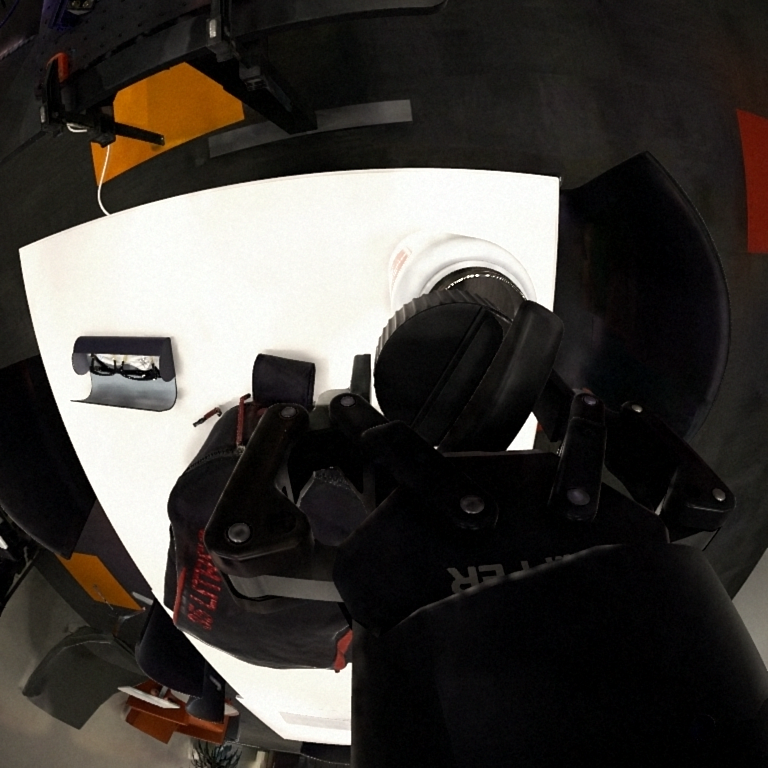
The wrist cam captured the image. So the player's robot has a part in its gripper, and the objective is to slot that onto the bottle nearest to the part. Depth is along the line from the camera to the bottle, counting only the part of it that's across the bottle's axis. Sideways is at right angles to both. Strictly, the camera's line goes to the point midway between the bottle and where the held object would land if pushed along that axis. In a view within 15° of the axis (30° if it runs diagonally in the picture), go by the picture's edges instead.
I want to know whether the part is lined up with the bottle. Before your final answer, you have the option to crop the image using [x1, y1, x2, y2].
[230, 160, 580, 510]
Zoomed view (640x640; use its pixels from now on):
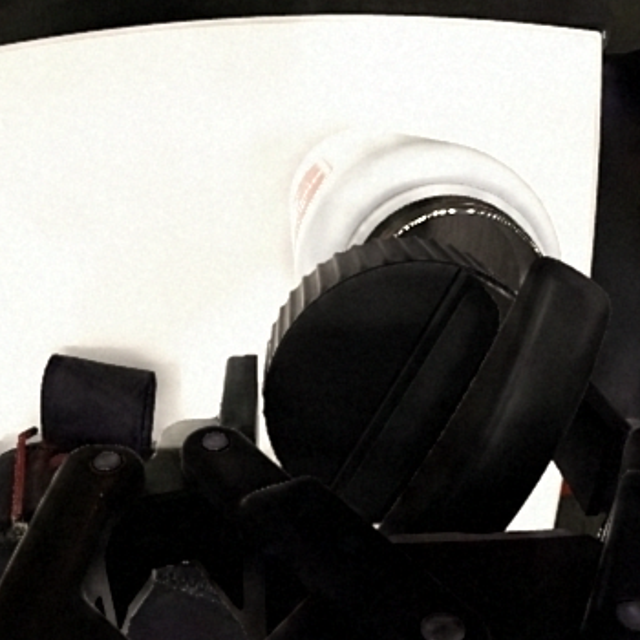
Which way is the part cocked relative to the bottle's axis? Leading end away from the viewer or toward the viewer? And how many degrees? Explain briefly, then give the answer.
Leading end at (397, 364)
50 mm back along its center line: (439, 472)
If it were straight, that would be at (435, 457)
The difference has a component of 15.3 px away from the viewer
At about 4.42 px/mm, that's 15.3 / 4.42 = 3.5 mm
Its rear end leans asin(3.5 / 50) = 4° that way, so its leading end points toward the viewer
So: toward, 4 degrees
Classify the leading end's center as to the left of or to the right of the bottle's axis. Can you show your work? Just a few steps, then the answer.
Leading end at (397, 364), bottle at (459, 308)
Gap along the axis ≈ 18.7 mm
Pushed straight on, it lands at (388, 340)
Its miss has a component of 78.0 px to the left
Scale that way ≈ 3.53 px/mm
Offset = 78.0 / 3.53 = 22.1 mm
So: left
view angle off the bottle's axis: 21 degrees
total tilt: 4 degrees
